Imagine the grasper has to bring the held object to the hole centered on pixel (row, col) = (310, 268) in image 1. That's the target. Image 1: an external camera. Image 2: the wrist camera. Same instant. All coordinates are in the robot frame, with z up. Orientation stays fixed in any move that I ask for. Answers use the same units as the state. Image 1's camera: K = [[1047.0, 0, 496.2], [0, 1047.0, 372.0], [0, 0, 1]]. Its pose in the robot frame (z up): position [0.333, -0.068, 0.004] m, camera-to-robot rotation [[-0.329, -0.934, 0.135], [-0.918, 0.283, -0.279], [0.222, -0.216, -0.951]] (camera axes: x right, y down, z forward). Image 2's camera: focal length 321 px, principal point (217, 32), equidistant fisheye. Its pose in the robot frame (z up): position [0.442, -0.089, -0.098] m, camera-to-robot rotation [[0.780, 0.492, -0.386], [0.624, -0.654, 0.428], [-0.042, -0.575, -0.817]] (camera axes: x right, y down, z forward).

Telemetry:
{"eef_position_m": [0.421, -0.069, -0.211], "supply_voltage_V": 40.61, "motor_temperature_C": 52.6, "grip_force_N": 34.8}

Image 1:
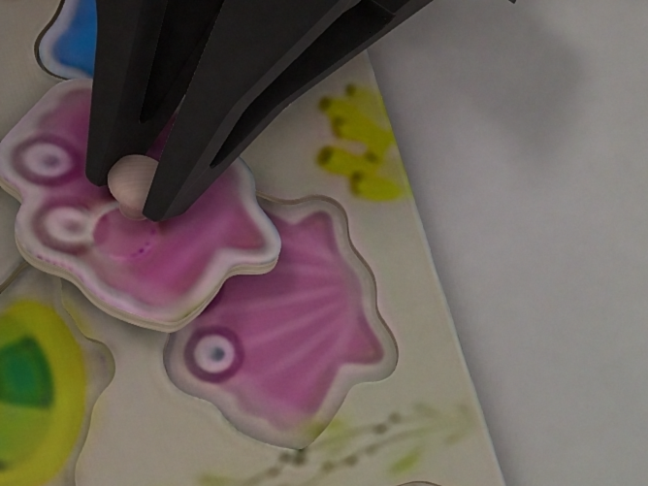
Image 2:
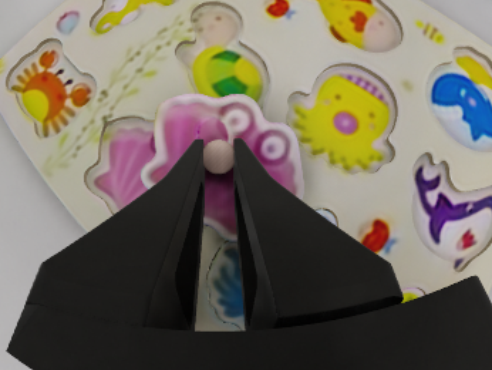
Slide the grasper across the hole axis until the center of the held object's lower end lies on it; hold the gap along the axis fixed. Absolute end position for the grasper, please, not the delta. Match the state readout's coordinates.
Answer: [0.396, -0.090, -0.211]

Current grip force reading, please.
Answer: 34.8 N
